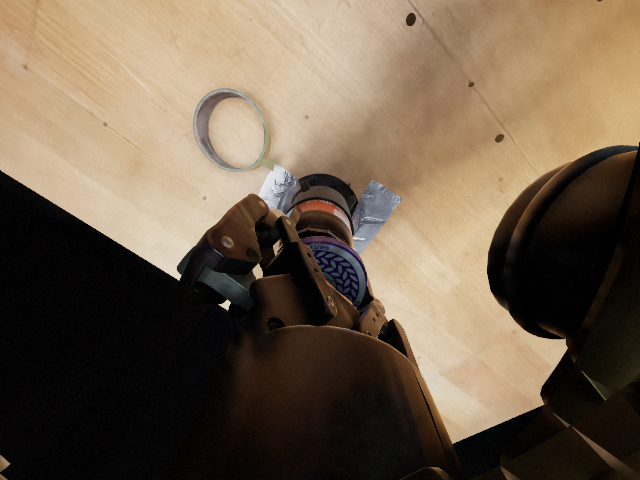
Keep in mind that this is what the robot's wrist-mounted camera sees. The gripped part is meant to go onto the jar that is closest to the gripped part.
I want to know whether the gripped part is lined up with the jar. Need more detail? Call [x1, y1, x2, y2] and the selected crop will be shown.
[260, 230, 410, 380]
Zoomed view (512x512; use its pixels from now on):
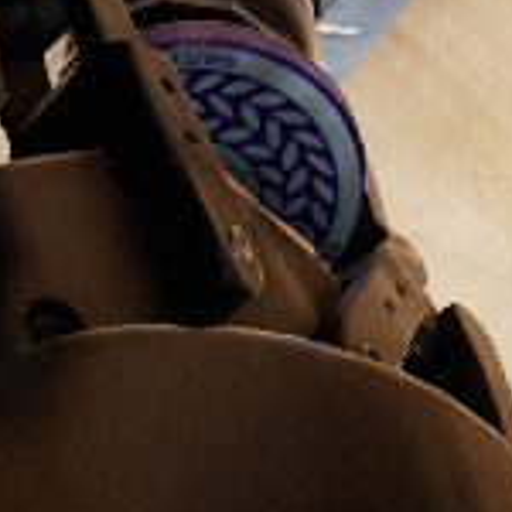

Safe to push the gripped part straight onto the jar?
No. Swing the gripped part's tail end 4° left and 3° to the far side, pivoting on its leading end. Move the gripped part 4.6 mm left and 3.0 mm to the far side. Then guide it straight on.

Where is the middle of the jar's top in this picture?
[181, 120]

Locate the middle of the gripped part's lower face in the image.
[197, 175]

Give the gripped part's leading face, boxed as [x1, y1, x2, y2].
[29, 20, 362, 308]

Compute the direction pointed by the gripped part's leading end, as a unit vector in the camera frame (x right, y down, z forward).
[-0.03, -0.36, 0.93]

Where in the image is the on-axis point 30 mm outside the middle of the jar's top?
[172, 198]

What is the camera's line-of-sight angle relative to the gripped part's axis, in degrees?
32°

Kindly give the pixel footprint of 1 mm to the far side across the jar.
3.7

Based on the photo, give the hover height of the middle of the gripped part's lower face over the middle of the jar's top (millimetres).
25.7 mm

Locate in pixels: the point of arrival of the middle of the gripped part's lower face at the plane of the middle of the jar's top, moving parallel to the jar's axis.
[202, 111]

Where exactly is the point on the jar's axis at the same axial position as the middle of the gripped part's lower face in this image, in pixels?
[173, 185]
